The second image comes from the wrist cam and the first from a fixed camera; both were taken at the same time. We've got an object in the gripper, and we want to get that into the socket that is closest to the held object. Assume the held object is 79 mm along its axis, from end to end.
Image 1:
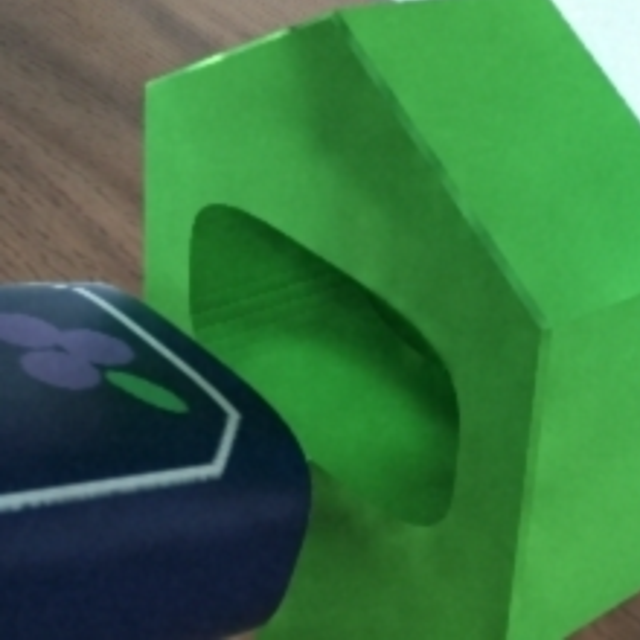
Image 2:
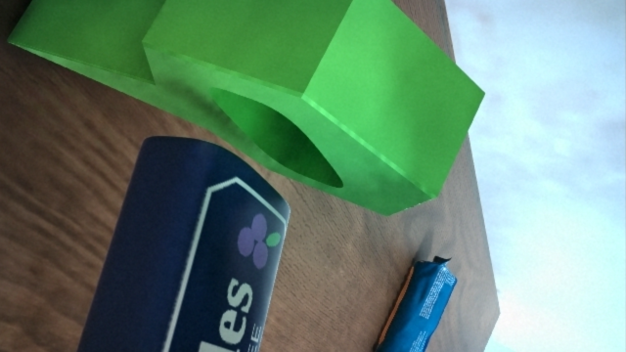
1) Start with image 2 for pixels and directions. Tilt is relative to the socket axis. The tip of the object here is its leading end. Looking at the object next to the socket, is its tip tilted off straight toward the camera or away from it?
Its tip is tilted off away from the camera.

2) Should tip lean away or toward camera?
toward

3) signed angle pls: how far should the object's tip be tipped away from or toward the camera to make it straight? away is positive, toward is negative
-9°

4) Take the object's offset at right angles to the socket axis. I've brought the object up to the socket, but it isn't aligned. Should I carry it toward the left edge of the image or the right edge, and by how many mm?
The right edge, 7.0 mm

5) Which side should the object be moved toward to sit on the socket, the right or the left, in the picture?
right

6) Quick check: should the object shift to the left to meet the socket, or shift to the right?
It should shift to the right.

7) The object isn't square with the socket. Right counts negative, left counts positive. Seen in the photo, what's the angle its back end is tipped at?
-13°
